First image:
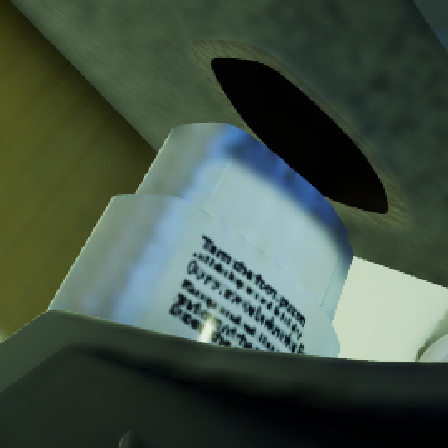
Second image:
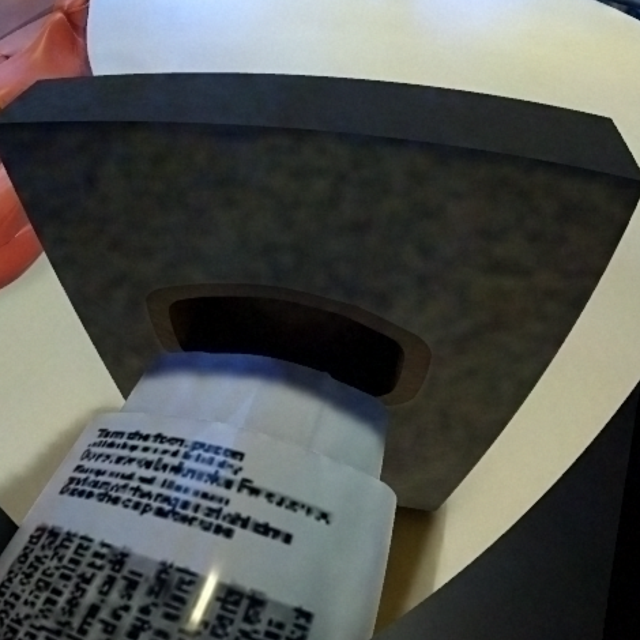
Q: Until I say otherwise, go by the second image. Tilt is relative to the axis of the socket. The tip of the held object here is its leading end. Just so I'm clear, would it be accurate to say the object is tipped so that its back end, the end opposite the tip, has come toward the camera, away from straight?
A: Yes
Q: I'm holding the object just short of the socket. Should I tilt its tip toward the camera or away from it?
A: Toward the camera.
